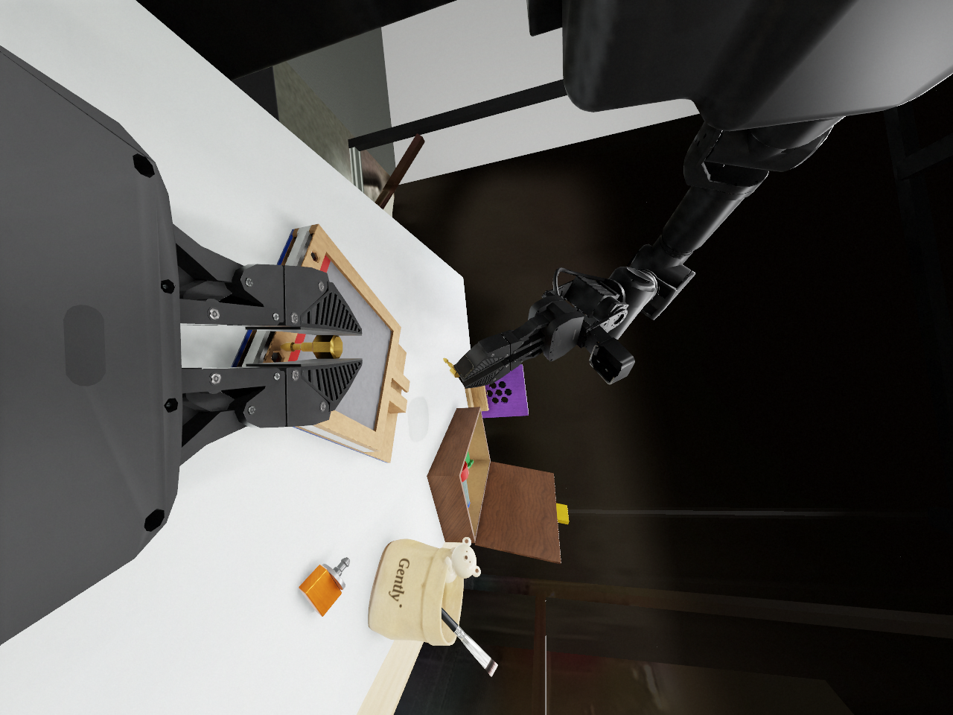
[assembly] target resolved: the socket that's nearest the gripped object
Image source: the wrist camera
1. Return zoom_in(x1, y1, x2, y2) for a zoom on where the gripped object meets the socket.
zoom_in(230, 310, 330, 410)
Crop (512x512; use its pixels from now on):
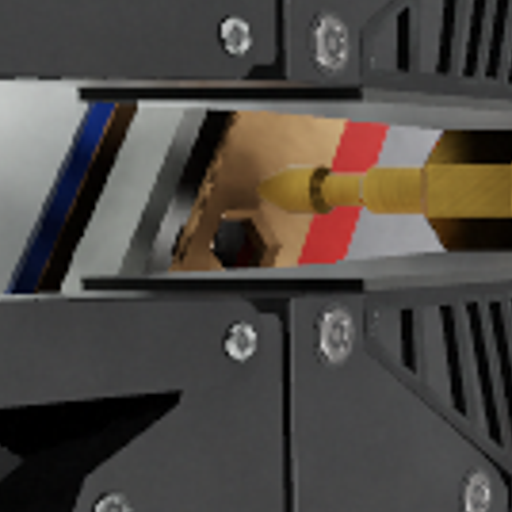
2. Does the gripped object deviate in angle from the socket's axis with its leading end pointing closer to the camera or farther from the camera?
Closer
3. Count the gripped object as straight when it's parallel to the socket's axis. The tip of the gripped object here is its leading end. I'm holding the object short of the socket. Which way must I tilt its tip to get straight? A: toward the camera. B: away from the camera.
B
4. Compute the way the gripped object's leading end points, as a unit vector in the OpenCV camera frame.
[-1.00, 0.00, 0.03]
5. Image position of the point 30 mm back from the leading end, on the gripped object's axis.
(502, 190)
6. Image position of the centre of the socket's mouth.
(246, 246)
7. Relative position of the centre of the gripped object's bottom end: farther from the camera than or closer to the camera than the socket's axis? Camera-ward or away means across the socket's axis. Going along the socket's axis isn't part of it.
Farther
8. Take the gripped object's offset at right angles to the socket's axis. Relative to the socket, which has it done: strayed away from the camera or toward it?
away
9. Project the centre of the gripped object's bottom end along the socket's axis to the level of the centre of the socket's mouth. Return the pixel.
(255, 190)
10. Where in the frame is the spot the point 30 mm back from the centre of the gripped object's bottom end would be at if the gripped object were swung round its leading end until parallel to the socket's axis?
(473, 163)
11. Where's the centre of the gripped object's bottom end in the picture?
(262, 190)
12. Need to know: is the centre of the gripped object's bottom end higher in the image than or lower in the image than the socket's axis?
Higher
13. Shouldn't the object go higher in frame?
No
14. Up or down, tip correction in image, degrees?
Down 7°
